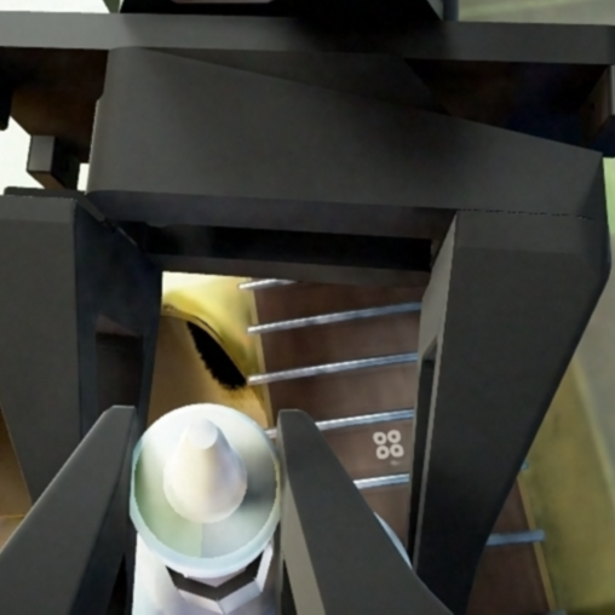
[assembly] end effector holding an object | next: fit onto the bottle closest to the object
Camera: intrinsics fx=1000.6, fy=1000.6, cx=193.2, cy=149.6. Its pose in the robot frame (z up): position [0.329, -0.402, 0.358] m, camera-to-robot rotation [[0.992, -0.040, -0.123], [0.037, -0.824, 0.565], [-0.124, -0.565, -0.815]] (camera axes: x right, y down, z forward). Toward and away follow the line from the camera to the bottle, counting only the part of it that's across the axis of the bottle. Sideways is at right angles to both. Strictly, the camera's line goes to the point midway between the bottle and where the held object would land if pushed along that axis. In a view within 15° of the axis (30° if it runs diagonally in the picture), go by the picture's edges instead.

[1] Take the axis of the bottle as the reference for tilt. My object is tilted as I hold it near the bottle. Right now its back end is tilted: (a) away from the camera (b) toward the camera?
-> b
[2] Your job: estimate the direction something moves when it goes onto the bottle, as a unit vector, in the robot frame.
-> [0.00, 0.00, -1.00]
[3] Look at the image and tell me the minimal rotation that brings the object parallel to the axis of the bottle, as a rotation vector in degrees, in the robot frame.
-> [-7, -6, 0]
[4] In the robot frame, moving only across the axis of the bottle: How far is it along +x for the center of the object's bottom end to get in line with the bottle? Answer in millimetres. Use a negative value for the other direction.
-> 0
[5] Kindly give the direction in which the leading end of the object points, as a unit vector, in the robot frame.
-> [-0.11, 0.13, -0.99]
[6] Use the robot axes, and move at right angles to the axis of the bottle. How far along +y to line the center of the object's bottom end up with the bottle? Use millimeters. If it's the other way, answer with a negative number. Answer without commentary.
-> -4
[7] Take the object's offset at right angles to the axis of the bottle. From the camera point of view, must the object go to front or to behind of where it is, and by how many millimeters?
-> To front, 3 mm
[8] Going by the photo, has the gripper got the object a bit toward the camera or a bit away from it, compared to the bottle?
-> A bit away from the camera, 3 mm.
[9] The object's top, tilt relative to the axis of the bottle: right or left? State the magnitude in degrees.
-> right, 2°
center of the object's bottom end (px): (206, 497)
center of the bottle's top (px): (212, 540)
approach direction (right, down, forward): [0.12, 0.57, 0.82]
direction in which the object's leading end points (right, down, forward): [0.02, 0.45, 0.89]
